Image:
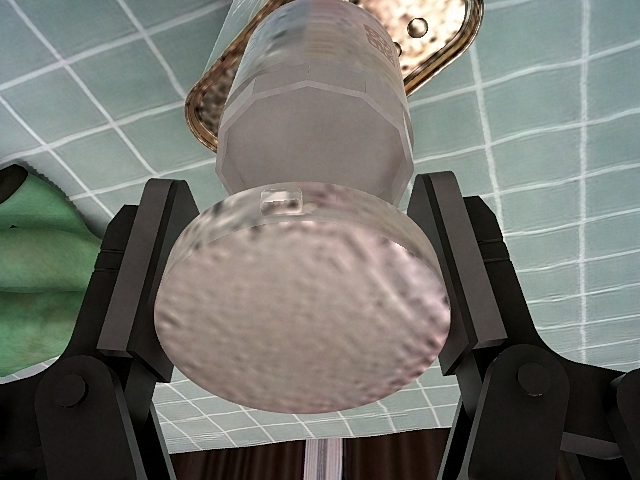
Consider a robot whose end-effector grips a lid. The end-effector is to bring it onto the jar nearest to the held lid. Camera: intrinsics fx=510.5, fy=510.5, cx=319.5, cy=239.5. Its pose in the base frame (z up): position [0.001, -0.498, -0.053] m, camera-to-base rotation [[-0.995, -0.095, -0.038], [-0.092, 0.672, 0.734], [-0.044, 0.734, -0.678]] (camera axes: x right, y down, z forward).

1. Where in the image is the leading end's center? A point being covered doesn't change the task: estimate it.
(303, 293)
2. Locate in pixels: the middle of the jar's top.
(313, 170)
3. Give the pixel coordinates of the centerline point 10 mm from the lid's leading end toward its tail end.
(303, 332)
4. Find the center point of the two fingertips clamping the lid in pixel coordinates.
(302, 206)
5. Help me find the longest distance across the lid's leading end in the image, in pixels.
274
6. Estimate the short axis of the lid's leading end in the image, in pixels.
193
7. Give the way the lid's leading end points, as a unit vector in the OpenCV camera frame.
[-0.02, -0.64, 0.76]
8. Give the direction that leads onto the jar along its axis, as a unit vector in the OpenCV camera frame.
[0.04, -0.73, 0.68]
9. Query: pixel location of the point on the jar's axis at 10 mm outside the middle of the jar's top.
(311, 198)
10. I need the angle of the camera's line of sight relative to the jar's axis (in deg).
40
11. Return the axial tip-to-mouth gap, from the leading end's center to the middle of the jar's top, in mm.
35.7
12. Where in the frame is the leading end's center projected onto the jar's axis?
(304, 286)
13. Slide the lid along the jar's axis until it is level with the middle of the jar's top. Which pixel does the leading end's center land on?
(313, 178)
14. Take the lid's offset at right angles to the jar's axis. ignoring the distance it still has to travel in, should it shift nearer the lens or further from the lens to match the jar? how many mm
nearer the lens, 2.5 mm
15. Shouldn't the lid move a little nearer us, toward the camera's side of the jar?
Yes
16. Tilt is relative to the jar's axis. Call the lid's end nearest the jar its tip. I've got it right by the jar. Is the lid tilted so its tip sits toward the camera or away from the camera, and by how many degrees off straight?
Tip away from the camera, 7°
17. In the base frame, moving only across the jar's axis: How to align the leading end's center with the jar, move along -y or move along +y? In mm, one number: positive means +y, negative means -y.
-2.5
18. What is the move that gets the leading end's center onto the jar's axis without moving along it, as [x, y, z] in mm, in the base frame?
[0.1, -2.5, 0.0]
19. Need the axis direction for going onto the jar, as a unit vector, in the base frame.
[0.00, 0.00, -1.00]
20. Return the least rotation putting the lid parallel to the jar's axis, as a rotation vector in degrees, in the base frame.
[-7, 3, 0]
